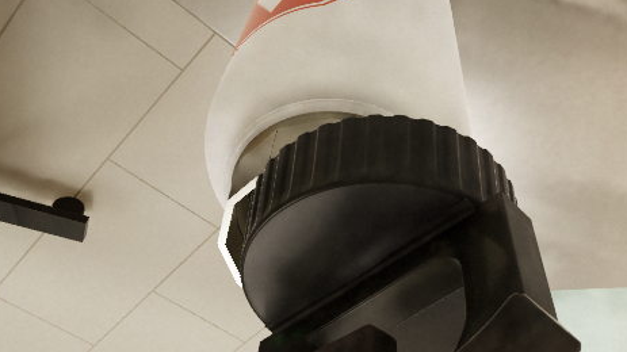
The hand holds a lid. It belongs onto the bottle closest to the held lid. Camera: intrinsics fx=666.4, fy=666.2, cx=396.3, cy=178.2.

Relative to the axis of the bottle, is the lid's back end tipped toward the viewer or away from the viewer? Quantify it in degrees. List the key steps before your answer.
Leading end at (384, 221)
30 mm back along its center line: (384, 314)
If it were straight, that would be at (383, 307)
The difference has a component of 6.6 px away from the viewer
At about 3.04 px/mm, that's 6.6 / 3.04 = 2.2 mm
Its back end leans asin(2.2 / 30) = 4° that way, so its leading end points toward the viewer
So: away, 4 deg
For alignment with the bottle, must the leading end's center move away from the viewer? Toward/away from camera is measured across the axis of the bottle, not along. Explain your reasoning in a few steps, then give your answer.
Leading end at (384, 221), bottle at (329, 248)
Gap along the axis ≈ 7.0 mm
Pushed straight on, it lands at (385, 204)
Its miss has a component of 47.4 px toward the viewer
Scale that way ≈ 2.75 px/mm
Offset = 47.4 / 2.75 = 17.2 mm
So: yes
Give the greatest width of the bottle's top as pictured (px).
220 px
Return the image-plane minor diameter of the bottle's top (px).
162 px
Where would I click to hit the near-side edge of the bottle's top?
(332, 157)
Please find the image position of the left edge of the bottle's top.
(217, 241)
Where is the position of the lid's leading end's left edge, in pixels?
(250, 213)
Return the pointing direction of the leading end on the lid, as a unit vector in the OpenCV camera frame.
[-0.01, -0.65, 0.76]
